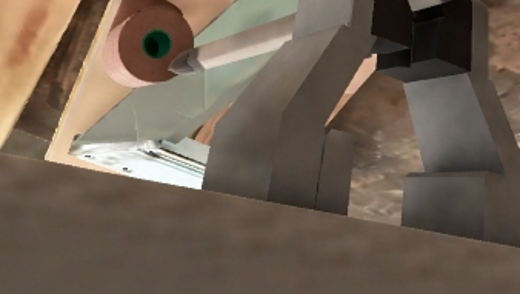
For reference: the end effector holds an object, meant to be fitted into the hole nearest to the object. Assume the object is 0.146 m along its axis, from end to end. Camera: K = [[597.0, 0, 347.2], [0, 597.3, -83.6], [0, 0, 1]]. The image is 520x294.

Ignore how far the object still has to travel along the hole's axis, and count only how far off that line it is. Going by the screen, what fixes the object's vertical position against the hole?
Bring it higher
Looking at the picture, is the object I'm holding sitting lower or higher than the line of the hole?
lower
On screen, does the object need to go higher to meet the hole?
Yes
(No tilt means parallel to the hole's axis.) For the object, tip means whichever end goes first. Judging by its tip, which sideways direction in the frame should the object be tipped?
Right
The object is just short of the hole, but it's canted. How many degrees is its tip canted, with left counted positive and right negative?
+8°
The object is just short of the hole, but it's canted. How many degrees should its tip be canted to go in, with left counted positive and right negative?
-8°
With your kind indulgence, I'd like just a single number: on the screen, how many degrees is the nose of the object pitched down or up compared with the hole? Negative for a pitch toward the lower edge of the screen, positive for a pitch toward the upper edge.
-3°
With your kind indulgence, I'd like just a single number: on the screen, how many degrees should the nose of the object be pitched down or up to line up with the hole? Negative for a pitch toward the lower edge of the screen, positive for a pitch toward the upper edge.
+3°
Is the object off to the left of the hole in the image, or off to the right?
It's off to the right.
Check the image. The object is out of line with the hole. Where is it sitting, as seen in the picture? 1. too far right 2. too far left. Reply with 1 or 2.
1
